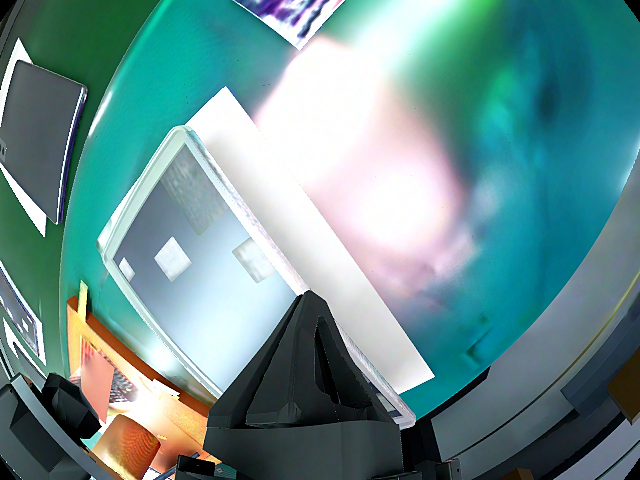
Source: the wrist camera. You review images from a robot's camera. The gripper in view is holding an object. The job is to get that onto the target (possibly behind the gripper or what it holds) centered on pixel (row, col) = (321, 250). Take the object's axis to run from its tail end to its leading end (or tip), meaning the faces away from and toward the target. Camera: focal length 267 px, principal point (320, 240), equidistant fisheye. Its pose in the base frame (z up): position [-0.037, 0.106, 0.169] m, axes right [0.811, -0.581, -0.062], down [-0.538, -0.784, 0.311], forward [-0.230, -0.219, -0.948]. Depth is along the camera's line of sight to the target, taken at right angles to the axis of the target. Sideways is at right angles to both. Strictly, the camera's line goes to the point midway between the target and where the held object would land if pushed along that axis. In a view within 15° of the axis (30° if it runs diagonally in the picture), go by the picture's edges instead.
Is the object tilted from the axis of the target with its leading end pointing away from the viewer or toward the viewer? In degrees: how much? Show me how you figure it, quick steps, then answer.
Leading end at (236, 341)
10 mm back along its center line: (229, 350)
If it were straight, that would be at (232, 350)
The difference has a component of 1.5 px away from the viewer
At about 0.91 px/mm, that's 1.5 / 0.91 = 1.6 mm
Its tail end leans asin(1.6 / 10) = 9° that way, so its leading end points toward the viewer
Answer: Toward, 9°
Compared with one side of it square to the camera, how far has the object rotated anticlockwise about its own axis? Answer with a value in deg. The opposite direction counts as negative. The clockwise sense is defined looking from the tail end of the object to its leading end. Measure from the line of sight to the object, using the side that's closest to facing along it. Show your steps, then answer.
Across its leading end, its midline runs from (132, 203) to (333, 431)
Square to the camera, that would run from (121, 238) to (368, 422)
So it's rolled about 19° clockwise
Answer: -19
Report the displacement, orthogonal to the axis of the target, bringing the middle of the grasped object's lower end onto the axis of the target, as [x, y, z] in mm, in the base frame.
[2.1, -2.5, 0.0]
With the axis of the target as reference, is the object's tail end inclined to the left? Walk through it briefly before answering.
Leading end at (236, 341)
10 mm back along its center line: (229, 350)
If it were straight, that would be at (232, 350)
The difference has a component of 1.9 px to the left
At about 1.4 px/mm, that's 1.9 / 1.4 = 1.4 mm
Its tail end leans asin(1.4 / 10) = 8° that way, so its leading end points to the right
Answer: Yes
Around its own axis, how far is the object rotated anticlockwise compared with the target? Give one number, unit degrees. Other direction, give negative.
1
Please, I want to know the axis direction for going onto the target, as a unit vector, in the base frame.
[0.00, 0.00, -1.00]
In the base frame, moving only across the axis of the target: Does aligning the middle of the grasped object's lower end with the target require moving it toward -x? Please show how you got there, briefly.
Move to the right ≈ 3.2 mm, along [0.44, -0.90, 0.00]
Move away from the viewer ≈ -0.8 mm, along [-0.90, -0.44, 0.00]
x: 3.2 × 0.44 + -0.8 × -0.9 = 2.1 mm
Answer: No
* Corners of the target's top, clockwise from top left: (225, 85), (435, 376), (279, 435), (93, 242)
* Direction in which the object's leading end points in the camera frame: [0.26, -0.38, 0.89]
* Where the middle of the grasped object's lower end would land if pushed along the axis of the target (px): (247, 320)
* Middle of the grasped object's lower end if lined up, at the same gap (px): (240, 343)
